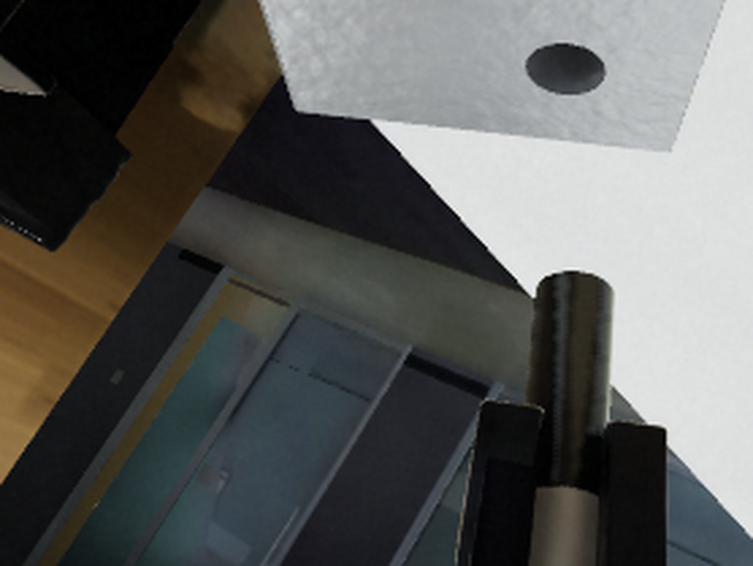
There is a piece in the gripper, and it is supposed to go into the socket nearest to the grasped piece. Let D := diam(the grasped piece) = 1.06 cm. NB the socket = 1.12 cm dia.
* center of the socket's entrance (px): (565, 70)
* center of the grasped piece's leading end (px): (575, 291)
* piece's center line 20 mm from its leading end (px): (565, 429)
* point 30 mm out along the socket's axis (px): (550, 264)
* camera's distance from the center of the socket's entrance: 13.5 cm
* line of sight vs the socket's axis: 53°
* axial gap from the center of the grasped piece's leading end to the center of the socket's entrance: 32.0 mm
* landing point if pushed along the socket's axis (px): (589, 88)
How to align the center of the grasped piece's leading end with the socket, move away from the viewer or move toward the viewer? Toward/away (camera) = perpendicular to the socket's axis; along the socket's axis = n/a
toward
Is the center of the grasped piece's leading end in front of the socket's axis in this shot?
no
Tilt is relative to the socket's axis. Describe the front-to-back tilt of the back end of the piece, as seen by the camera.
Leaning toward the camera
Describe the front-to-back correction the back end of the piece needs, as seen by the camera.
Leaning away from the camera
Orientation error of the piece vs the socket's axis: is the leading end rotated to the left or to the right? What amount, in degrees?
0°
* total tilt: 8°
